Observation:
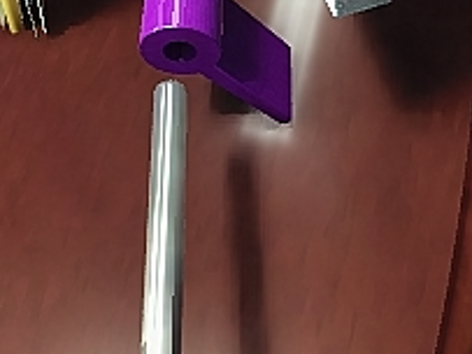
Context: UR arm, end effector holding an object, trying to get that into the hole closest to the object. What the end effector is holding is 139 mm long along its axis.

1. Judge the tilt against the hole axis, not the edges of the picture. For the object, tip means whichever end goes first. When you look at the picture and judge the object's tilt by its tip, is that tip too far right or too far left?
The tip is too far left.
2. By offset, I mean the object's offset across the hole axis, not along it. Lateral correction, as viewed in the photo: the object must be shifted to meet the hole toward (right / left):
Right
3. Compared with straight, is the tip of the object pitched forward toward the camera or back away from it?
The tip is pitched back away from the camera.
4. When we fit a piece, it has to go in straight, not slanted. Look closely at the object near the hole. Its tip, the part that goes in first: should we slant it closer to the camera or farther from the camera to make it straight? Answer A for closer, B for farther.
A
